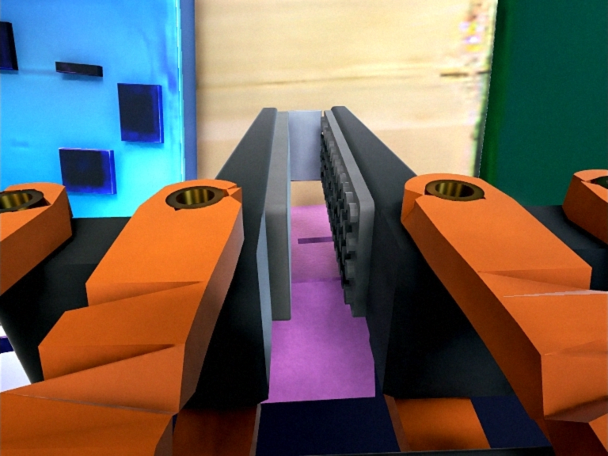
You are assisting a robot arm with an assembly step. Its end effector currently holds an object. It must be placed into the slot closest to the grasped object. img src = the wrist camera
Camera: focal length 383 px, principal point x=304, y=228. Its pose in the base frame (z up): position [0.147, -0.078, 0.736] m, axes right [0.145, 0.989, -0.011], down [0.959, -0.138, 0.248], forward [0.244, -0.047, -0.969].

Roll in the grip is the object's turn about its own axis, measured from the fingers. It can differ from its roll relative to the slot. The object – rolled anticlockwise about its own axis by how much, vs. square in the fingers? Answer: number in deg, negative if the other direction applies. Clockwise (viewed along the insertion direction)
1

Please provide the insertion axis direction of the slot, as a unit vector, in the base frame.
[1.00, -0.07, 0.00]

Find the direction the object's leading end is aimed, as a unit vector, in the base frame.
[0.99, -0.13, 0.00]

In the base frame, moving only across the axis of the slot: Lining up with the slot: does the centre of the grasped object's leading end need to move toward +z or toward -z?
-z

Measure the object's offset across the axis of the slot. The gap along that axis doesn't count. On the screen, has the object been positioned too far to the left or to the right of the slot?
It has been positioned too far to the left.

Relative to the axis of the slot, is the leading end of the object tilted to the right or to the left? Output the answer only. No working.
left

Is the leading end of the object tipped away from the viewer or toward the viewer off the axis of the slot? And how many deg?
0 degrees

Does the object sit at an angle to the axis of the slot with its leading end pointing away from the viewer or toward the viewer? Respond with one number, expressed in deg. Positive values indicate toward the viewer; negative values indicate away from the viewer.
0

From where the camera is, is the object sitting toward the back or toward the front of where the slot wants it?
front

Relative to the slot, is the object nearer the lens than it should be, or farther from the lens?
Nearer

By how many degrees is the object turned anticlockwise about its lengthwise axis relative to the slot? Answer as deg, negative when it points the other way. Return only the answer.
3
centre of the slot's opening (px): x=317, y=239
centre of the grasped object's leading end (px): x=305, y=180
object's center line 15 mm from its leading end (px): x=304, y=128
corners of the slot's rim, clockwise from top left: x=297, y=238, x=337, y=236, x=338, y=241, x=297, y=244
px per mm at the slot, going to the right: 3.1
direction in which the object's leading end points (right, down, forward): [0.02, 0.97, 0.24]
